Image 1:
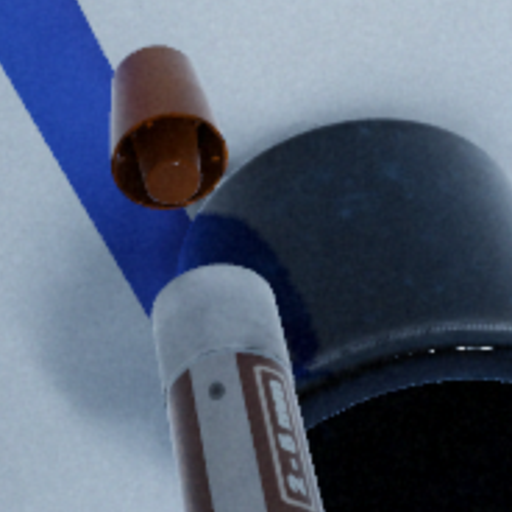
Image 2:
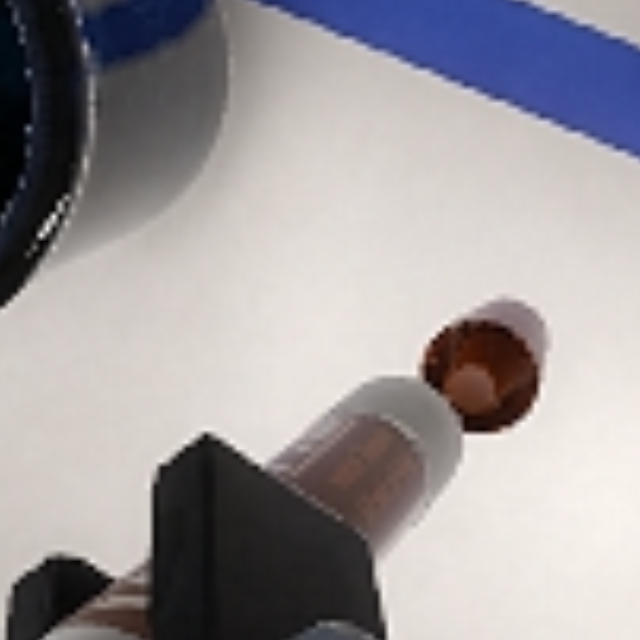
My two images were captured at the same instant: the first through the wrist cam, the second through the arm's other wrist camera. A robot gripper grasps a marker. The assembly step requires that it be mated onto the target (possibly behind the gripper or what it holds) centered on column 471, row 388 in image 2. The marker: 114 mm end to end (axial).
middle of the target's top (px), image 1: (173, 184)
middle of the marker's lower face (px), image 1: (212, 309)
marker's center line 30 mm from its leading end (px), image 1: (244, 470)
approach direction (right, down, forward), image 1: [-0.05, -0.71, 0.70]
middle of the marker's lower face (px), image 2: (398, 438)
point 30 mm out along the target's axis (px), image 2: (423, 456)
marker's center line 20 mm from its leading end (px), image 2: (351, 487)
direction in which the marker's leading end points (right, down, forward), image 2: [0.35, -0.03, 0.93]
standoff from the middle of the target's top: 25.4 mm
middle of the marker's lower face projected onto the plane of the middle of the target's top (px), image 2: (442, 384)
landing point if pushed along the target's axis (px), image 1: (191, 201)
